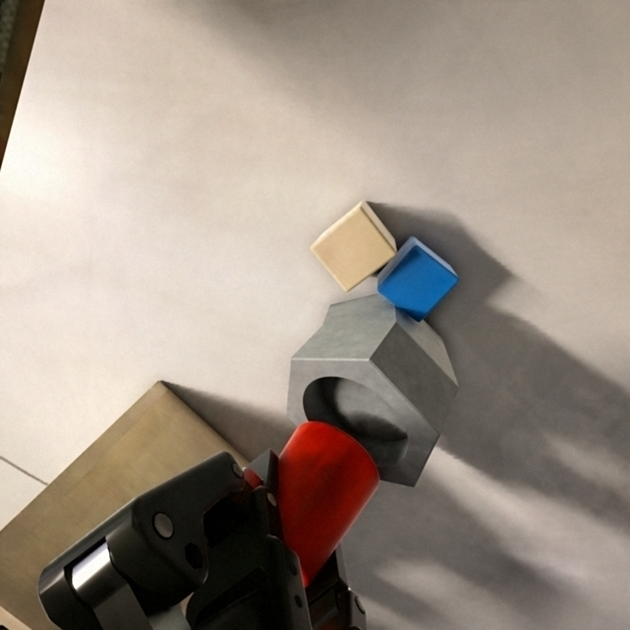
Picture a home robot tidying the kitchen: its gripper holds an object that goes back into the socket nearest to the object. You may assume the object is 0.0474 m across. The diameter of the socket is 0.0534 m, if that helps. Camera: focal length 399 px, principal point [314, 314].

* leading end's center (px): [336, 456]
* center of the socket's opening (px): [351, 423]
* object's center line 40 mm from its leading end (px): [289, 526]
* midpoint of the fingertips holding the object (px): [287, 500]
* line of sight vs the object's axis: 61°
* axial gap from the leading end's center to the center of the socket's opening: 3.2 mm
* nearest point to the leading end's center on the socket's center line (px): [348, 428]
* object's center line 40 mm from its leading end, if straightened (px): [292, 526]
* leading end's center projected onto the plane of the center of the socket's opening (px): [339, 451]
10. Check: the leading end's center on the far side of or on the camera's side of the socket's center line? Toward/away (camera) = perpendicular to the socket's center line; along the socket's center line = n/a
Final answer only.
far side
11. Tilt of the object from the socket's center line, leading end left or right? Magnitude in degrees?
right, 1°
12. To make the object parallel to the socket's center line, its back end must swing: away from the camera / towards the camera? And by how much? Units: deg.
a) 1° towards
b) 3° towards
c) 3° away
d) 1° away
b
